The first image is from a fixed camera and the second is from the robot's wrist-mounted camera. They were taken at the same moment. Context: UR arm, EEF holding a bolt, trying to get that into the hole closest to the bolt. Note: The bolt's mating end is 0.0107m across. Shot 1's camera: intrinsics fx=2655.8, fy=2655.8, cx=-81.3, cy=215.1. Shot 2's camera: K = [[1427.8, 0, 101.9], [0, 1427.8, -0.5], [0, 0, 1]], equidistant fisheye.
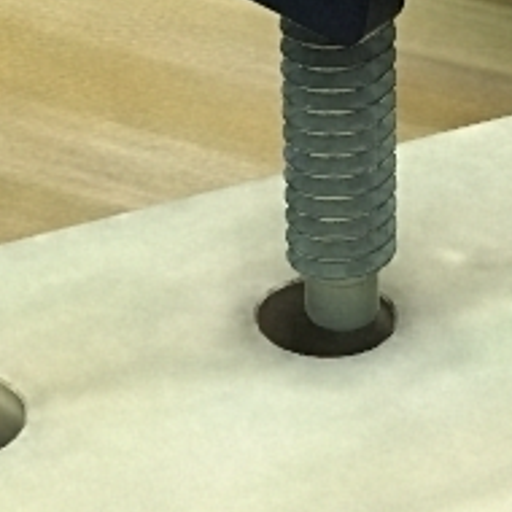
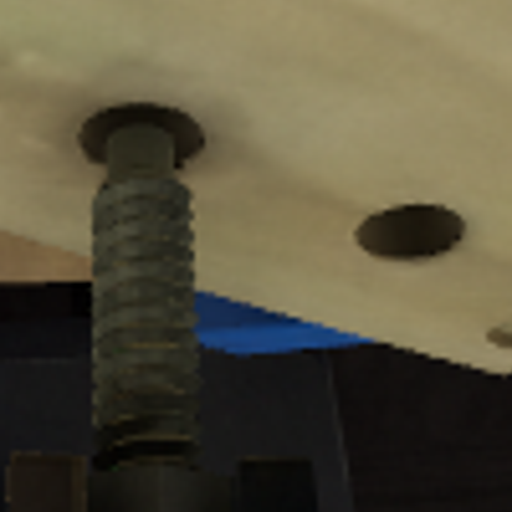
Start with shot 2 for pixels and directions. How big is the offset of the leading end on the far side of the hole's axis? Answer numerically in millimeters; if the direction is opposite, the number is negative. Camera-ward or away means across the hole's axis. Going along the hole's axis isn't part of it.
-2

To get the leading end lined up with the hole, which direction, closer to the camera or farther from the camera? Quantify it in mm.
farther, 2 mm

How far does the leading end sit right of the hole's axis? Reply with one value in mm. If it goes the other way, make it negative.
0

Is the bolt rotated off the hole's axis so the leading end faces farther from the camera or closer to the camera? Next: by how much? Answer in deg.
closer, 2 degrees

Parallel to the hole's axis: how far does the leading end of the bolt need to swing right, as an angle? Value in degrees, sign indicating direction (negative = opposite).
1

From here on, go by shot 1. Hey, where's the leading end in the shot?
(342, 312)

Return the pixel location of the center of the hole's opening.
(325, 315)

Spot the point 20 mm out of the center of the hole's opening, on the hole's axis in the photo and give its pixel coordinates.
(329, 149)

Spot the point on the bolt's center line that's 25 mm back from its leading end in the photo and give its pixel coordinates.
(338, 102)

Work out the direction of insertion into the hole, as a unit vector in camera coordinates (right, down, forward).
[0.06, 0.84, 0.54]

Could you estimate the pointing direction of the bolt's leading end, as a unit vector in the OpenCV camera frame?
[0.10, 0.84, 0.54]

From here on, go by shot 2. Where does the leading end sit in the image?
(139, 139)

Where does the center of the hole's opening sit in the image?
(140, 140)

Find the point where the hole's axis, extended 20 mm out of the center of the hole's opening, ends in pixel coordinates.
(140, 298)

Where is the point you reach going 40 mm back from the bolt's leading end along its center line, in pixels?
(148, 484)

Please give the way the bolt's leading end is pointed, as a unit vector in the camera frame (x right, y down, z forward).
[-0.01, -0.79, 0.61]

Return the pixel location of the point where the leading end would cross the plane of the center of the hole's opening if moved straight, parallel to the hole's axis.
(139, 131)

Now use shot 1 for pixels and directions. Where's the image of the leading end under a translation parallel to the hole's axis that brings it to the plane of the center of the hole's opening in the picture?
(342, 321)

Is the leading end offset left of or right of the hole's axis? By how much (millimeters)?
right, 2 mm

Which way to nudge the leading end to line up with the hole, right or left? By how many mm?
left, 2 mm
